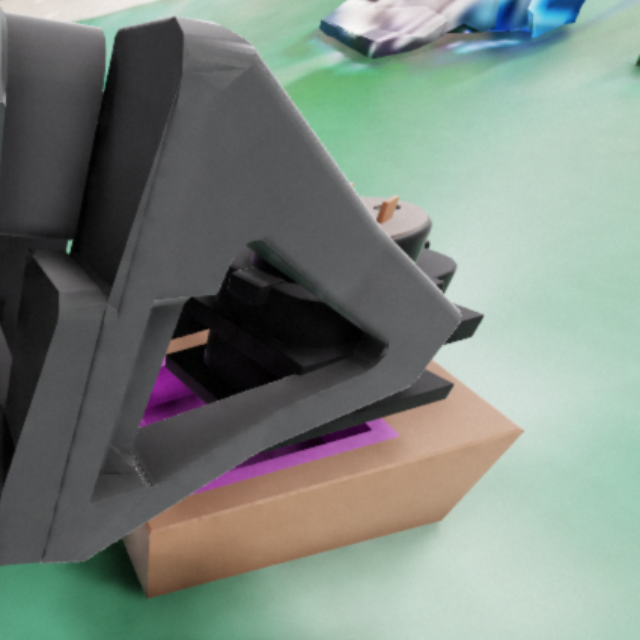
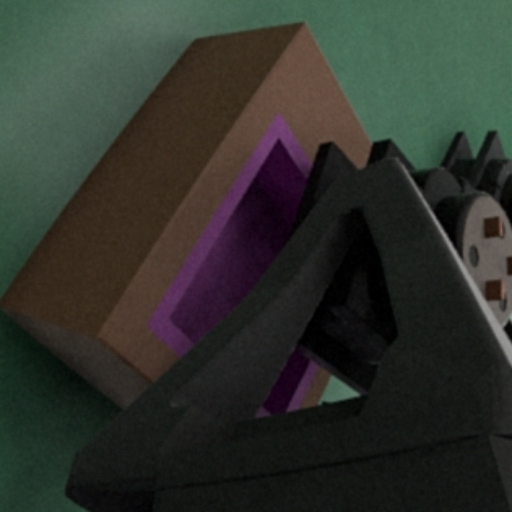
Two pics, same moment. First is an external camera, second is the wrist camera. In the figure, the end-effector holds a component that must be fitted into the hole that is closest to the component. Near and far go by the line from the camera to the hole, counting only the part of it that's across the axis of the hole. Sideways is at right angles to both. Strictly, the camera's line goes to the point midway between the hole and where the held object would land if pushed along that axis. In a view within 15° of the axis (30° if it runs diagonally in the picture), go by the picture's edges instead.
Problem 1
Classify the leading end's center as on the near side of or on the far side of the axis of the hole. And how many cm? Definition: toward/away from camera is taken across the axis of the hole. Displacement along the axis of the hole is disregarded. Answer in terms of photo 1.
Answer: near side, 0.07 cm
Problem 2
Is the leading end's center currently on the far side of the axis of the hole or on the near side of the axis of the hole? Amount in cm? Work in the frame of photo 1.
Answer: near side, 0.07 cm
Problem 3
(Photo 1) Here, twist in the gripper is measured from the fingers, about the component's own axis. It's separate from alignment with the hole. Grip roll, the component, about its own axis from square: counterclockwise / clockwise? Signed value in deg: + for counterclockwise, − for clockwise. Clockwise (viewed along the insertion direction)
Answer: +6
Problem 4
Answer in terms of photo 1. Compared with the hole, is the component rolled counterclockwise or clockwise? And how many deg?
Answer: counterclockwise, 6 degrees
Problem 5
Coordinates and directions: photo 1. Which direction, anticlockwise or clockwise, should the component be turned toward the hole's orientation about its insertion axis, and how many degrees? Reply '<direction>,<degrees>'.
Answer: clockwise,6
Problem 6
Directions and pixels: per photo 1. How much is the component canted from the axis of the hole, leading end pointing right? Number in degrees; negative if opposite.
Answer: 0
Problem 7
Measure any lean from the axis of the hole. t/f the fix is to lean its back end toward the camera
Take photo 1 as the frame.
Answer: true
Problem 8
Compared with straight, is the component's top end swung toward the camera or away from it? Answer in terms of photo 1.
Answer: The top end is swung away from the camera.
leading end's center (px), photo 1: [289, 381]
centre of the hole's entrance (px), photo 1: [231, 401]
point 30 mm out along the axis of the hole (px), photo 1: [253, 300]
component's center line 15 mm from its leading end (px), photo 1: [308, 321]
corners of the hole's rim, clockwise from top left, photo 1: [121, 378], [274, 331], [372, 430], [180, 485]
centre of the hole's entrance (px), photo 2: [278, 285]
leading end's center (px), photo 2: [345, 276]
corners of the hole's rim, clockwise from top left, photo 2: [278, 137], [358, 259], [280, 423], [168, 319]
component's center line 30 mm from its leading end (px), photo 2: [467, 264]
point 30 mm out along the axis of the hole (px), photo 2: [400, 301]
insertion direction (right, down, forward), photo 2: [-0.83, 0.00, 0.56]
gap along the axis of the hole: 0.94 cm
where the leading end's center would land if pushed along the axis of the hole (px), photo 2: [310, 272]
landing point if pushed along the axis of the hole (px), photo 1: [280, 409]
